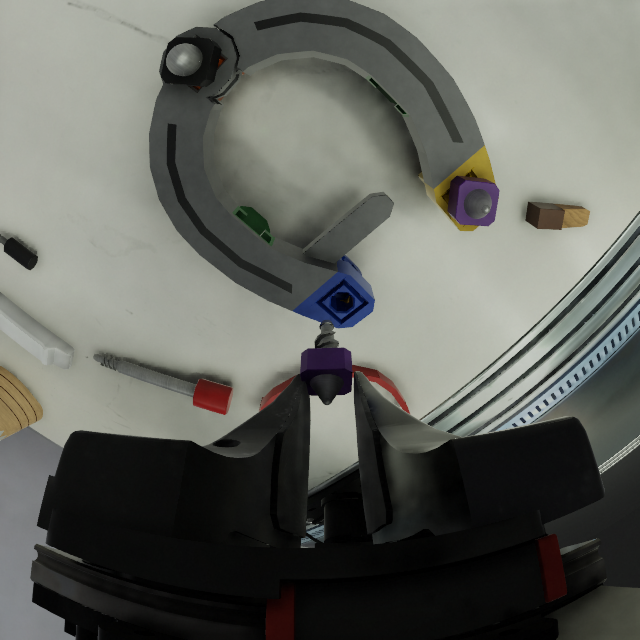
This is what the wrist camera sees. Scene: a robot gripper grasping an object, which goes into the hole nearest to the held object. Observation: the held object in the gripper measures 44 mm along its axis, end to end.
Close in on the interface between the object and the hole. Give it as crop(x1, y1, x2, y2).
crop(260, 250, 380, 370)
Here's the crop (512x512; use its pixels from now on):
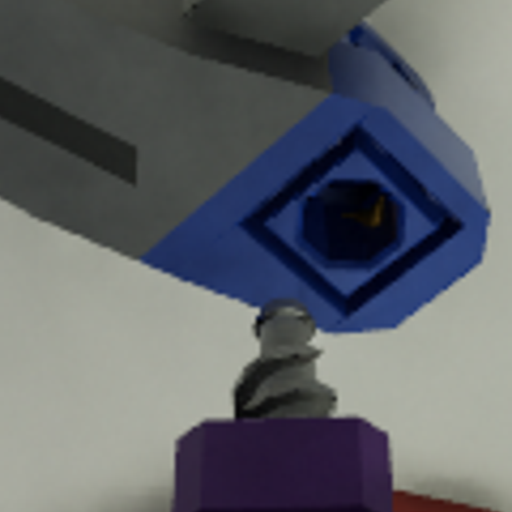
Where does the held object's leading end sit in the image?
(284, 310)
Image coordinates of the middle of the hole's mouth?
(350, 225)
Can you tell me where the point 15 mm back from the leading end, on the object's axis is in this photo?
(284, 415)
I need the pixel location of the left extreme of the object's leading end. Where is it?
(256, 312)
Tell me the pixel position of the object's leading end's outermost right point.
(311, 309)
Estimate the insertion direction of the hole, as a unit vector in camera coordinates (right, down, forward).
[0.01, -0.57, 0.82]
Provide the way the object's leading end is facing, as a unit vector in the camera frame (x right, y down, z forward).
[0.01, -0.73, 0.68]
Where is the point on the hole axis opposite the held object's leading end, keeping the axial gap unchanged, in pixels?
(359, 310)
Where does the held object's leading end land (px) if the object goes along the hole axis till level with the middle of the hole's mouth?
(282, 225)
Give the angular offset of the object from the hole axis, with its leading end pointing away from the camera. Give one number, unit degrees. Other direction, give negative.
-12.2
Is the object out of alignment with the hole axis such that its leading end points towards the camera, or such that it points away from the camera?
Towards
